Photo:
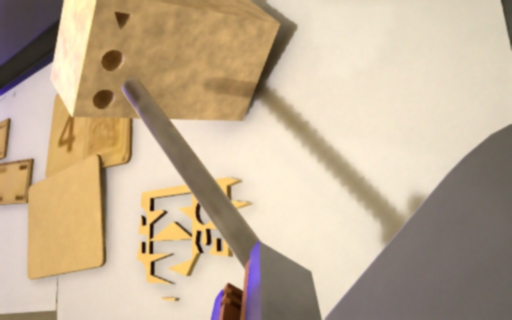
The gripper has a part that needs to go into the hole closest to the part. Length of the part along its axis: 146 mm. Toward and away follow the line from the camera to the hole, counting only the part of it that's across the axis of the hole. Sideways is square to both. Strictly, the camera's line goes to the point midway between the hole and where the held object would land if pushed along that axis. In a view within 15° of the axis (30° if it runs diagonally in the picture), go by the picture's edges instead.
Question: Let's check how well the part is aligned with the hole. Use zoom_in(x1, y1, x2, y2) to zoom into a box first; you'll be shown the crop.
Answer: zoom_in(70, 10, 190, 130)
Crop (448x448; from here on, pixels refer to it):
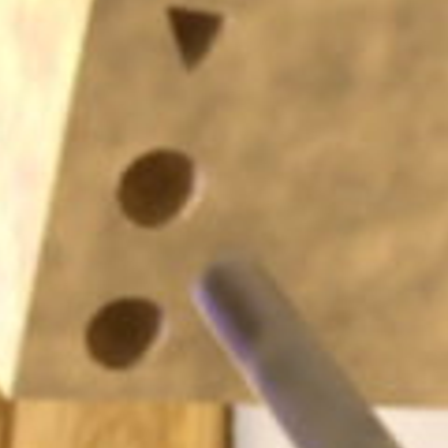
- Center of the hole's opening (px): (160, 189)
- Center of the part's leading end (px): (230, 286)
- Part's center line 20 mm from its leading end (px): (307, 393)
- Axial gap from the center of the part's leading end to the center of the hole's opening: 11.9 mm
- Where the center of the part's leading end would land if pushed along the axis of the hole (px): (188, 230)
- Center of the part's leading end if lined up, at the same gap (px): (202, 245)

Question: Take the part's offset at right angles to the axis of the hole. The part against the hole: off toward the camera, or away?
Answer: away

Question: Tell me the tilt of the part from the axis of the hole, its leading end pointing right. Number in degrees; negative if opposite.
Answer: 1
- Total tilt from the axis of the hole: 1°
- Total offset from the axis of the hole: 5.9 mm
